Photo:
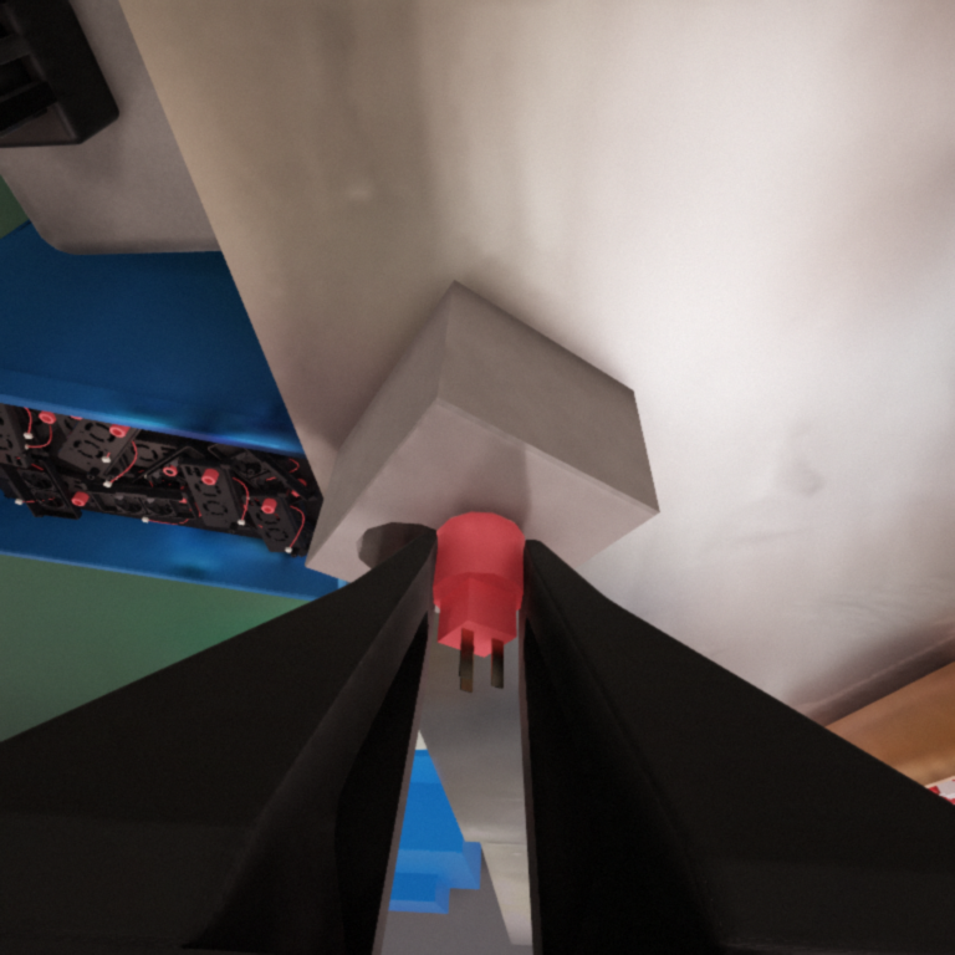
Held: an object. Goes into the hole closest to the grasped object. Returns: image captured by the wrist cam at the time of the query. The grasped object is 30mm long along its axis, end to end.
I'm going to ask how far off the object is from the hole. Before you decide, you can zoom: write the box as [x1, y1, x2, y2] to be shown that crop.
[200, 400, 650, 850]
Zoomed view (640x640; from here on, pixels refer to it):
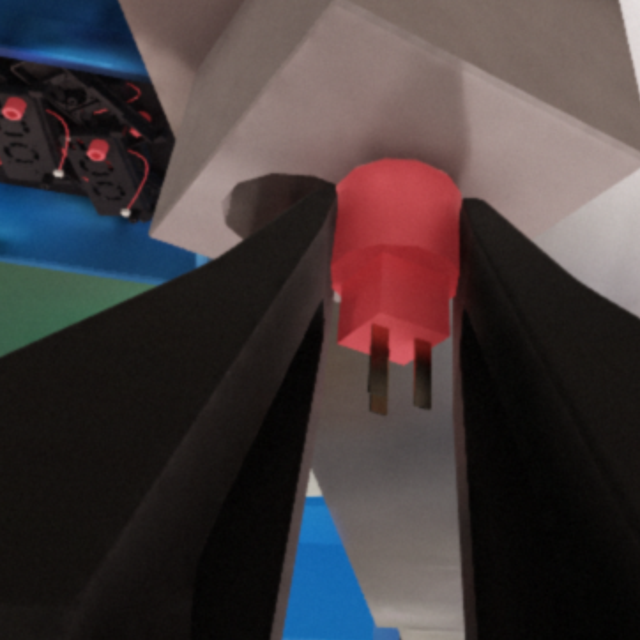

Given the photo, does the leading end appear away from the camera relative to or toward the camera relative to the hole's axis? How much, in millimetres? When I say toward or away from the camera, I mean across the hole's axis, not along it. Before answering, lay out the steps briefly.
Leading end at (398, 194), hole at (296, 218)
Gap along the axis ≈ 0.4 mm
Pushed straight in, it lands at (398, 192)
Its miss has a component of 36.5 px toward the camera
Scale that way ≈ 4.03 px/mm
Offset = 36.5 / 4.03 = 9.1 mm
=> toward, 9.1 mm

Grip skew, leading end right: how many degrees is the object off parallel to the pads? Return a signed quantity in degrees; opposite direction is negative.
-1
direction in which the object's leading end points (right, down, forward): [0.03, -0.74, 0.67]
